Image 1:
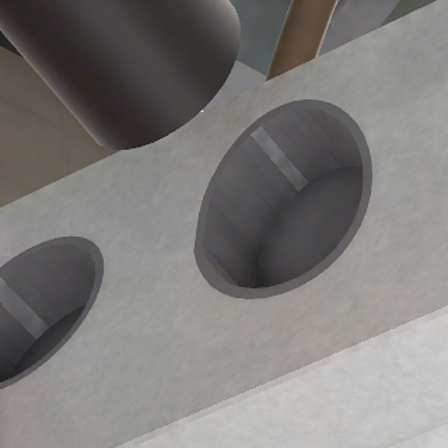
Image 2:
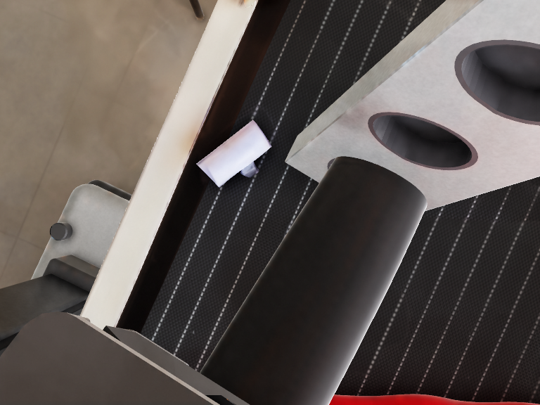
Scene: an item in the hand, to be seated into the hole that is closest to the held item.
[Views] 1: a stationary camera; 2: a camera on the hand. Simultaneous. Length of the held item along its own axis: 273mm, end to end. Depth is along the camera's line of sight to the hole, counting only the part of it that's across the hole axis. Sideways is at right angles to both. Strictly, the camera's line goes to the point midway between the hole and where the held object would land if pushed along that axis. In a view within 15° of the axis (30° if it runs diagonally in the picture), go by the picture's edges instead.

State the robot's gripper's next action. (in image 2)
Tilt the item's tail end 7.1 deg right, pivoting on its leading end. Shift the item 10.3 mm right and 1.4 mm closer to the camera. Then push it straight in.
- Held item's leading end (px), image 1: (169, 73)
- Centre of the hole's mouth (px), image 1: (283, 194)
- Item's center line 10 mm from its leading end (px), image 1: (132, 28)
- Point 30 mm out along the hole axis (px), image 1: (178, 72)
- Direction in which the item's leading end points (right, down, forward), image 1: [0.56, 0.69, 0.46]
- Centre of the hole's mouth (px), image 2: (420, 142)
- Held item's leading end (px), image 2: (379, 182)
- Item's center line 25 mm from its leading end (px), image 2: (354, 228)
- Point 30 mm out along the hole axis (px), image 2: (400, 197)
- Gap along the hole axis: 25.5 mm
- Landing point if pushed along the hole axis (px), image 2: (397, 137)
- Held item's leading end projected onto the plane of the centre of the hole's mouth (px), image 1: (257, 175)
